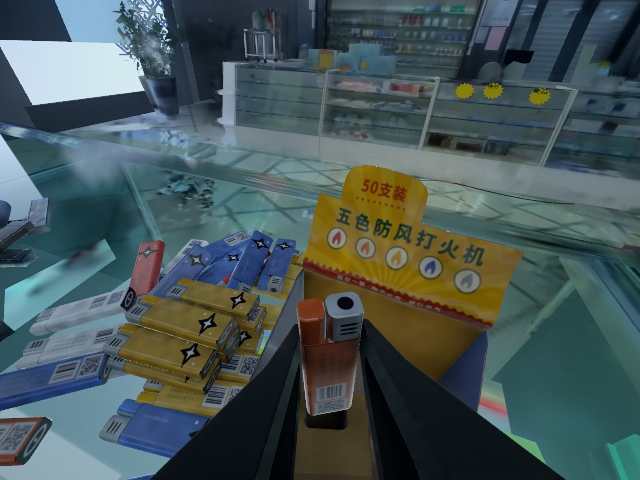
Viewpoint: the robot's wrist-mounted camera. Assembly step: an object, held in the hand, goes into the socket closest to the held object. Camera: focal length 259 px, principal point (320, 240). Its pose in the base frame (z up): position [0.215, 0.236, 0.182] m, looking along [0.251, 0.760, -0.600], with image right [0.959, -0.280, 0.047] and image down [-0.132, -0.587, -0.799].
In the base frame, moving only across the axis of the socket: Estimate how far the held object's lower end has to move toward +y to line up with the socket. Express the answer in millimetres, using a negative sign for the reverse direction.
0

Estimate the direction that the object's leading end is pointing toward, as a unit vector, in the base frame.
[0.06, -0.02, -1.00]

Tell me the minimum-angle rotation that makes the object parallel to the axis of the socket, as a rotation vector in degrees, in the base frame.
[1, 3, 0]

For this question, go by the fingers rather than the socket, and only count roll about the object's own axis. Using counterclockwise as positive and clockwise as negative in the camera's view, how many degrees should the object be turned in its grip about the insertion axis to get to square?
-9°

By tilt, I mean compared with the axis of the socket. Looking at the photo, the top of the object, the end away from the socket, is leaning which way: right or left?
left

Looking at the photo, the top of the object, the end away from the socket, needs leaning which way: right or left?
right

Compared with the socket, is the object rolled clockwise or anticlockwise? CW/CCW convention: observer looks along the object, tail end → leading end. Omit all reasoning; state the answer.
Anticlockwise

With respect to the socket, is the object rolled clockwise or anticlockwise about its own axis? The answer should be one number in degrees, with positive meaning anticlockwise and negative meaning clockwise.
11
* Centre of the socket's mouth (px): (326, 416)
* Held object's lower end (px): (328, 400)
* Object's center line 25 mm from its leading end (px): (328, 379)
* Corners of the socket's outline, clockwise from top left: (305, 403), (346, 405), (347, 430), (303, 427)
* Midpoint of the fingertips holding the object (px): (330, 332)
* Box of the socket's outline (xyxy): [303, 403, 347, 430]
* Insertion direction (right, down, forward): [-0.05, 0.80, 0.60]
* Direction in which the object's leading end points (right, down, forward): [0.02, 0.80, 0.60]
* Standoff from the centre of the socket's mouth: 21 mm
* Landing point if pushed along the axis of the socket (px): (326, 415)
